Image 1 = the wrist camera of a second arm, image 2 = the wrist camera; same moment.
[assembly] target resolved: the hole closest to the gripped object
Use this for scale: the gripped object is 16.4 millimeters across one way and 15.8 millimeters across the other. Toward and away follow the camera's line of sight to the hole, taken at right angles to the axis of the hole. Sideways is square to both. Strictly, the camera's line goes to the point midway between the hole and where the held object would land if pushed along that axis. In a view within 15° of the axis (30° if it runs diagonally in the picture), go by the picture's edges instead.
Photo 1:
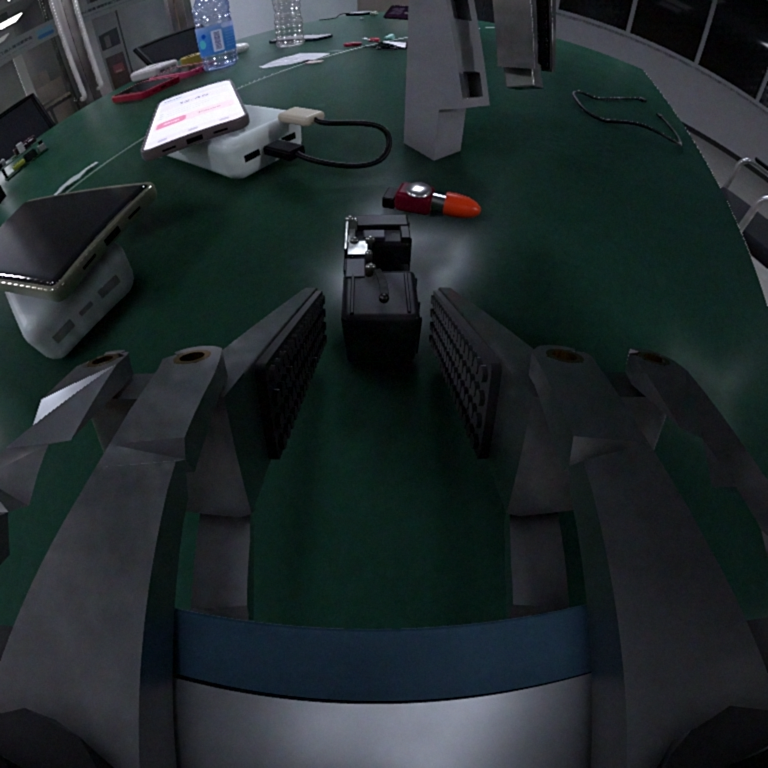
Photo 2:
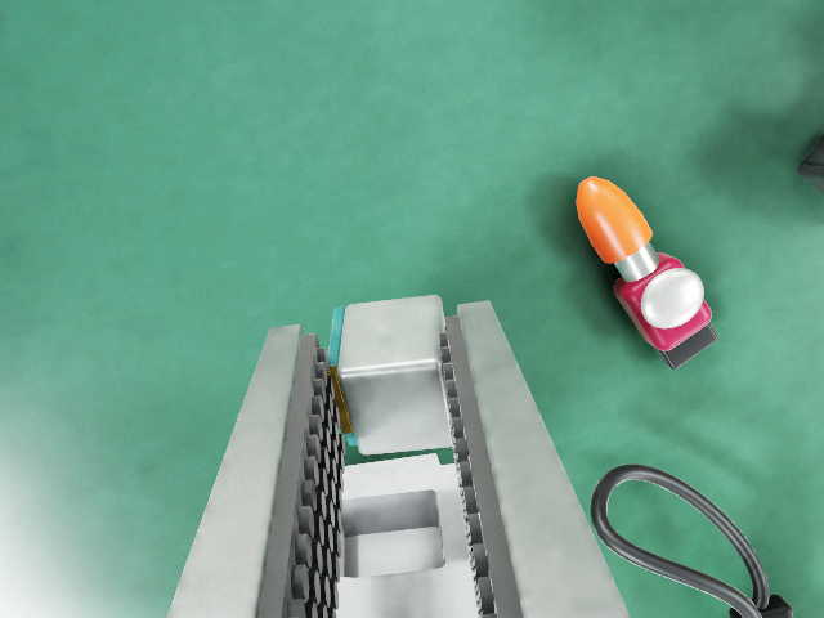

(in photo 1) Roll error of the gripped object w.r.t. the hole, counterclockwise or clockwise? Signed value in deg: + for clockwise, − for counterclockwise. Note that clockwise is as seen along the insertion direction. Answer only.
5
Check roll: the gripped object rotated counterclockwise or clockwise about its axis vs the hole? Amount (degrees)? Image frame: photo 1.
5° clockwise
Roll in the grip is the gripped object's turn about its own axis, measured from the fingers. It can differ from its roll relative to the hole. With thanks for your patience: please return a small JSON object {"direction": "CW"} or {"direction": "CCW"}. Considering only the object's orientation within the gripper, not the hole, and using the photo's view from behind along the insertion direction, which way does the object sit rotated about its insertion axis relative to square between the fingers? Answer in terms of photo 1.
{"direction": "CW"}
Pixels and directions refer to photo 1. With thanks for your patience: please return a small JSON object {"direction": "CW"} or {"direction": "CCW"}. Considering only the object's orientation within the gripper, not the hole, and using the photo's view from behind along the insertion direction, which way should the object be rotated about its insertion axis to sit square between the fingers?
{"direction": "CCW"}
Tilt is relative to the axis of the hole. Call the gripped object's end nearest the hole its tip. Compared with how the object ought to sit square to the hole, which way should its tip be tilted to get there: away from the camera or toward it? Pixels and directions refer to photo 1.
Away from the camera
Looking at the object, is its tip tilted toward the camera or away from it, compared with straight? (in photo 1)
toward
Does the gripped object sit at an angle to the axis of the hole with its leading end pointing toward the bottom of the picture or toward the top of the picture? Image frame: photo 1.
Down
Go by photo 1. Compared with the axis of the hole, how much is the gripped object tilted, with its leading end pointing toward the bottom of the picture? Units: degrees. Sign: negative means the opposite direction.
4
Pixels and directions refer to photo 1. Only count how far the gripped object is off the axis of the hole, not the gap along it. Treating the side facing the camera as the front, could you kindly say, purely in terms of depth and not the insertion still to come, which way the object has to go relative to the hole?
Toward the back
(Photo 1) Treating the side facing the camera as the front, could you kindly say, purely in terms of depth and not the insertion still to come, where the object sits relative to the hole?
In front of it
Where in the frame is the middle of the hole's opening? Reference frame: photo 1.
[473, 84]
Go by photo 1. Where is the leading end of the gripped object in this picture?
[510, 76]
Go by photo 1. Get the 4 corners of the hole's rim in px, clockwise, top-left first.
[462, 71], [479, 71], [483, 97], [466, 98]
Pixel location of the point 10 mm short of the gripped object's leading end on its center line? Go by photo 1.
[526, 75]
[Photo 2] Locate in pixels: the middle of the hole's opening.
[388, 532]
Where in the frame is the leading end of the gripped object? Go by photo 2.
[403, 415]
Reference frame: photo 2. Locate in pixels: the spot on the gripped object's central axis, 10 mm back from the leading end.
[392, 368]
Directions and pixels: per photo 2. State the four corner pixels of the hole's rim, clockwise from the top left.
[336, 500], [435, 488], [446, 567], [335, 580]
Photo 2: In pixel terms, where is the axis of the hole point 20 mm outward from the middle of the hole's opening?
[376, 450]
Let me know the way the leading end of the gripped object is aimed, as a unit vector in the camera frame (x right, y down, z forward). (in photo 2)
[0.15, 0.78, 0.60]
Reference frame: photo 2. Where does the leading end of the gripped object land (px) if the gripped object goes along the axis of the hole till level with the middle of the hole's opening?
[418, 545]
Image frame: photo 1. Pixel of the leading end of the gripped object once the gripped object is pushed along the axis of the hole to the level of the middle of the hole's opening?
[468, 79]
